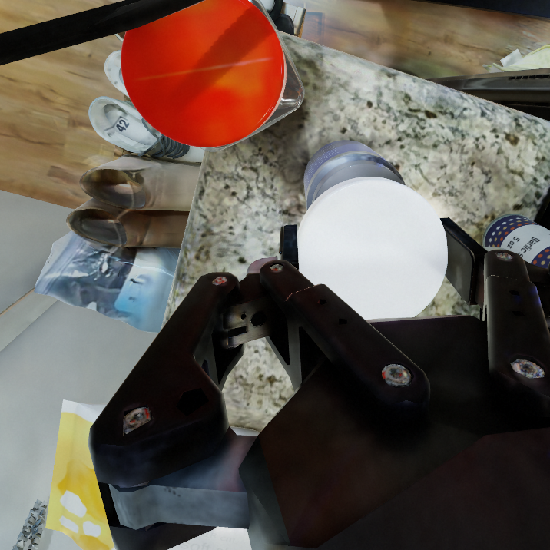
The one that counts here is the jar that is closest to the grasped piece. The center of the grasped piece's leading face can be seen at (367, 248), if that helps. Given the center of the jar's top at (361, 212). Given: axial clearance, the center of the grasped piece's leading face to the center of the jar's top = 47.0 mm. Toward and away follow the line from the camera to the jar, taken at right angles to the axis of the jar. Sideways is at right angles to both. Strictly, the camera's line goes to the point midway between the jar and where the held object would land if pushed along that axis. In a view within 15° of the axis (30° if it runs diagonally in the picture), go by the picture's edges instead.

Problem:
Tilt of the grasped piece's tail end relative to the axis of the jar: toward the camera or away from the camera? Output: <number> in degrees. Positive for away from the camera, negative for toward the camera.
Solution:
-10.2
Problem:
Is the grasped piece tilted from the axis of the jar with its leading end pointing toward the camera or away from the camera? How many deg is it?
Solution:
Away, 10.2°
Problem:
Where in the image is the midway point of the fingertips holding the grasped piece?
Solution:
(362, 237)
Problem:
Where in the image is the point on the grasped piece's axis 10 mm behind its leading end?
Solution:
(372, 255)
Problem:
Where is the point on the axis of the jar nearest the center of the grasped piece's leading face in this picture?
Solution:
(382, 247)
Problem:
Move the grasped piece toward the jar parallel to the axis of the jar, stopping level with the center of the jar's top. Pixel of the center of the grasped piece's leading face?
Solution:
(350, 213)
